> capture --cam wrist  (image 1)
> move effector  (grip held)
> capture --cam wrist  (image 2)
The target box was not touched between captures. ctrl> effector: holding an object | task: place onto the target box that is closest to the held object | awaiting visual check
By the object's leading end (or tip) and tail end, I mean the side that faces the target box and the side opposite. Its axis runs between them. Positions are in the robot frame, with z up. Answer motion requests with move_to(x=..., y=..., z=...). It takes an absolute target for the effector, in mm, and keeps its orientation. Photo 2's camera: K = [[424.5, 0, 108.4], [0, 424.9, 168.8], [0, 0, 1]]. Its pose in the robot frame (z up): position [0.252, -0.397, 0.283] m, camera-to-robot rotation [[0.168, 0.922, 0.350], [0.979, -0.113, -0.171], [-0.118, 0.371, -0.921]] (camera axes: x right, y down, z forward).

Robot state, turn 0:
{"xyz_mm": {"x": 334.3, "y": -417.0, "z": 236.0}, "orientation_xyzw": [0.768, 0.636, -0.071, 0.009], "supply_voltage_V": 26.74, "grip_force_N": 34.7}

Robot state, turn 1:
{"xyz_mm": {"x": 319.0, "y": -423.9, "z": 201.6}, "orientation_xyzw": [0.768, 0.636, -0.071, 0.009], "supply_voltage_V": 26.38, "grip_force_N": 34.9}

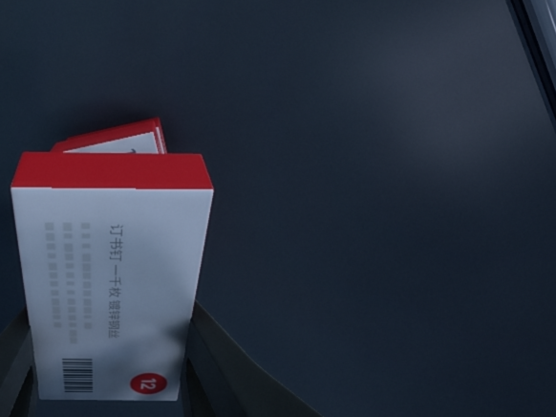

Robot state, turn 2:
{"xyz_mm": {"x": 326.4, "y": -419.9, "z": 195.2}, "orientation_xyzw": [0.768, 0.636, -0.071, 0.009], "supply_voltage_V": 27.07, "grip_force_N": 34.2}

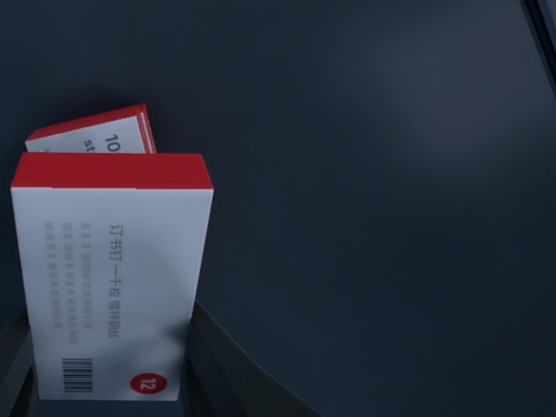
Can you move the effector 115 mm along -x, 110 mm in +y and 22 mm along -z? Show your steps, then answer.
Now at {"x": 326.4, "y": -419.9, "z": 195.2}
Move by {"x": -115.0, "y": 110.0, "z": -22.0}
x: 326.4 - 115.0 = 211.4
y: -419.9 + 110.0 = -309.9
z: 195.2 - 22.0 = 173.2
So: move_to(x=211.4, y=-309.9, z=173.2)
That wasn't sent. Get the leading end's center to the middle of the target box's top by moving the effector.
move_to(x=332.9, y=-426.1, z=159.2)
